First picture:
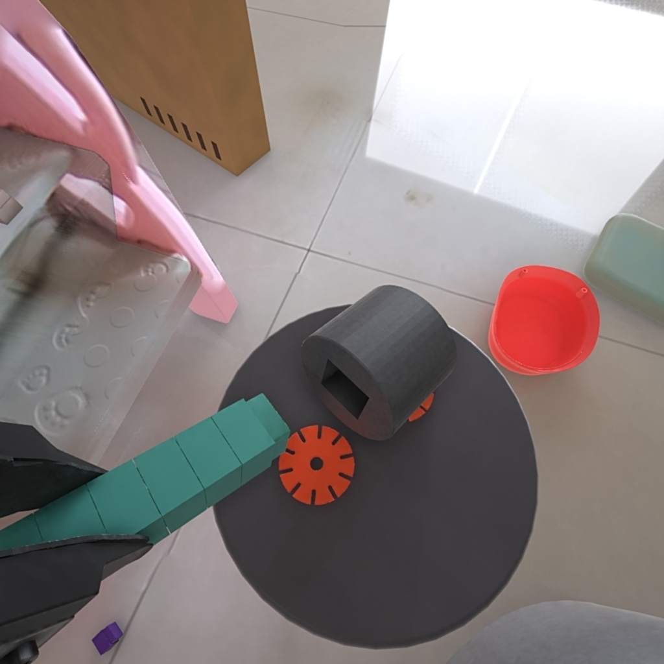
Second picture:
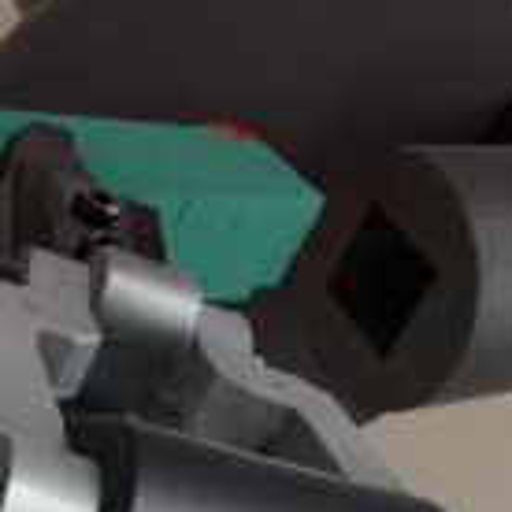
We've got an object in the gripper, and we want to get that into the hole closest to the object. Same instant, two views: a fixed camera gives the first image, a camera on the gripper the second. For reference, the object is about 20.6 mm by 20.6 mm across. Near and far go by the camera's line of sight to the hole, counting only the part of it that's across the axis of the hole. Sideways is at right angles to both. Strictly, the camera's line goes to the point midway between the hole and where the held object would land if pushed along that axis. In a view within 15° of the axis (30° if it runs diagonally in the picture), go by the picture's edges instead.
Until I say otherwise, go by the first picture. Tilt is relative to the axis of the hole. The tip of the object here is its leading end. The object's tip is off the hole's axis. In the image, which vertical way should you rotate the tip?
Up
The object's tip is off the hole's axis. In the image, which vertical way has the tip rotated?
Down
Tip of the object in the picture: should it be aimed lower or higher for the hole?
higher
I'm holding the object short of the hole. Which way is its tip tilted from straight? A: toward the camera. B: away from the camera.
B
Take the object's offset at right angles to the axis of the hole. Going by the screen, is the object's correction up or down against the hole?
The correction is down on the screen.
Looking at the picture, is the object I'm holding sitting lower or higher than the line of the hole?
higher
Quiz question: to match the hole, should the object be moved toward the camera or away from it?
Toward it
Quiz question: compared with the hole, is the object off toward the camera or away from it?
Away from it
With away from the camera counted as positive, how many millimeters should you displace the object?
-10.4 mm
